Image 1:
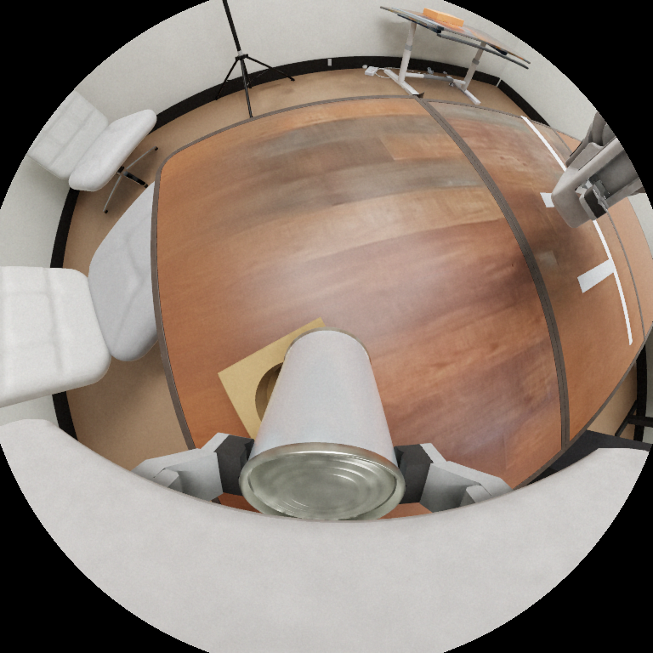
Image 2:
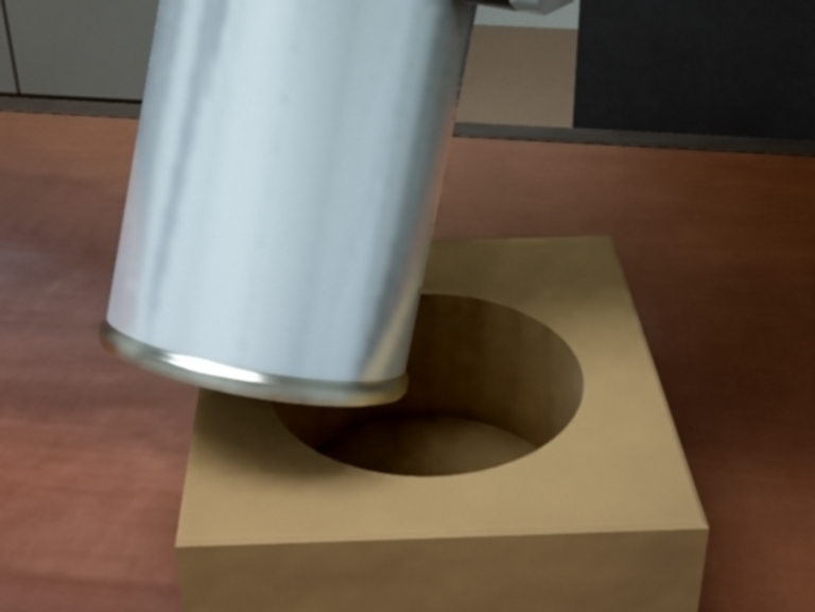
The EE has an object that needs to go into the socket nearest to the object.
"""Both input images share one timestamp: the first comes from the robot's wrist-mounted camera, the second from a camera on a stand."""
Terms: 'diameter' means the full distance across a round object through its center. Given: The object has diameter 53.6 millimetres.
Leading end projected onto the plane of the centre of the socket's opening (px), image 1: (327, 366)
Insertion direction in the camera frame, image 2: [0.01, 0.85, 0.53]
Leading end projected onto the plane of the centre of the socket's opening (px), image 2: (258, 421)
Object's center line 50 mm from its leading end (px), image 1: (324, 424)
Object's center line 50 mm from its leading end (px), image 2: (306, 77)
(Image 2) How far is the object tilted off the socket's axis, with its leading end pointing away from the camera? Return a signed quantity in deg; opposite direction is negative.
-24
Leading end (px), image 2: (253, 364)
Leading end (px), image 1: (327, 367)
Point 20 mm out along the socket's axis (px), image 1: (291, 409)
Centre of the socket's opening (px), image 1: (296, 403)
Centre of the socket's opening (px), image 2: (425, 376)
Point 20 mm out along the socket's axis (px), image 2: (425, 284)
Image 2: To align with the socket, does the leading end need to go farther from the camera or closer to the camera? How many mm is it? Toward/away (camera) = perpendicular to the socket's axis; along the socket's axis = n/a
Farther, 11.3 mm
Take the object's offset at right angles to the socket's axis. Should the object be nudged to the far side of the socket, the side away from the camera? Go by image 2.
Yes
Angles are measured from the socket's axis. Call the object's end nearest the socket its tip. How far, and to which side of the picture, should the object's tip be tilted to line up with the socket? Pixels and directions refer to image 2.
13° to the right
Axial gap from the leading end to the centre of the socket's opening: 12.2 mm
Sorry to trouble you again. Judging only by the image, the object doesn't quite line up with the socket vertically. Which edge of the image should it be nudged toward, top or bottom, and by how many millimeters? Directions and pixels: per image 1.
Bottom, 25.1 mm
